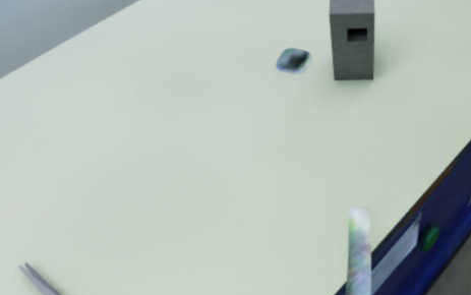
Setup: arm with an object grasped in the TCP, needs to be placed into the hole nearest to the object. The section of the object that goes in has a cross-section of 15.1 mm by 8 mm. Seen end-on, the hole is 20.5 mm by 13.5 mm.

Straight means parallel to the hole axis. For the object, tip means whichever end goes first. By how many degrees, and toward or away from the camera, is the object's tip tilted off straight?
13.7 degrees, away from the camera.
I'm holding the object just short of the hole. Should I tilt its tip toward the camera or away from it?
Toward the camera.
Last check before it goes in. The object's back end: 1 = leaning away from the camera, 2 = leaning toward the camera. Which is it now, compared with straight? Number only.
2
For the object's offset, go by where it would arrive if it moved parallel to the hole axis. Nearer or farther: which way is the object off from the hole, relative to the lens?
Farther
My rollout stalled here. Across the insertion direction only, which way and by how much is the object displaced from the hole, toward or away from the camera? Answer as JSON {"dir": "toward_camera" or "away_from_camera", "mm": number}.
{"dir": "away_from_camera", "mm": 5.4}
